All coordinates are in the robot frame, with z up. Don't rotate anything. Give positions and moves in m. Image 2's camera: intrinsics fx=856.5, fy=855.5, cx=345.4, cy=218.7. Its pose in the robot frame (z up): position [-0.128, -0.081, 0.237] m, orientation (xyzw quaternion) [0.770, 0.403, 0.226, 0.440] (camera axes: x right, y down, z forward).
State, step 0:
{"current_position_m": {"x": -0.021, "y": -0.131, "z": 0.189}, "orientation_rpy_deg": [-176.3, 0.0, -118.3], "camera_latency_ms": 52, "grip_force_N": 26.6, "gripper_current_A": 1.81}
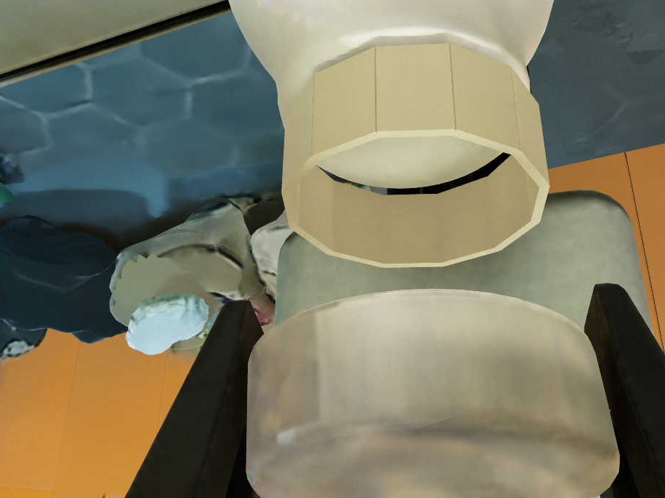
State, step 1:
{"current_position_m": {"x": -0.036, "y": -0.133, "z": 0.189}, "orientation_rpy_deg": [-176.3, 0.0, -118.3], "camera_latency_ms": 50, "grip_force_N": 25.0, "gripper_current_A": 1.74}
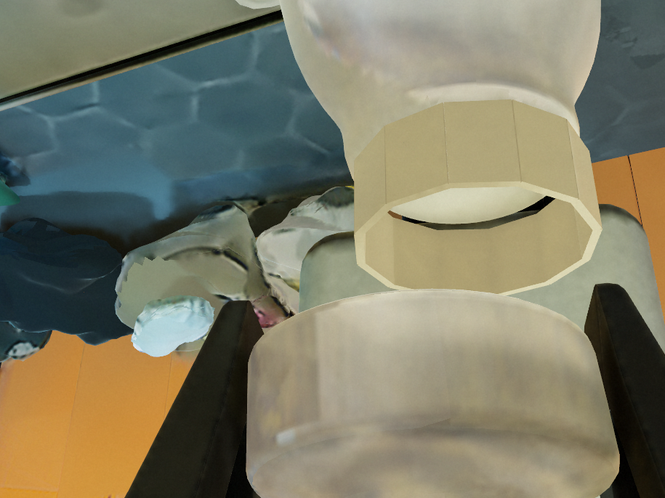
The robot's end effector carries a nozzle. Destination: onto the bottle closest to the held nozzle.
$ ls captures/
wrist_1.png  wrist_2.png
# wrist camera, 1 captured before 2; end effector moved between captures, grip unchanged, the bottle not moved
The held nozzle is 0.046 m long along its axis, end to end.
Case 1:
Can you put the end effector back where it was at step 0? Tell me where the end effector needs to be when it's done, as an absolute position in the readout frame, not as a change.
{"x": -0.021, "y": -0.131, "z": 0.189}
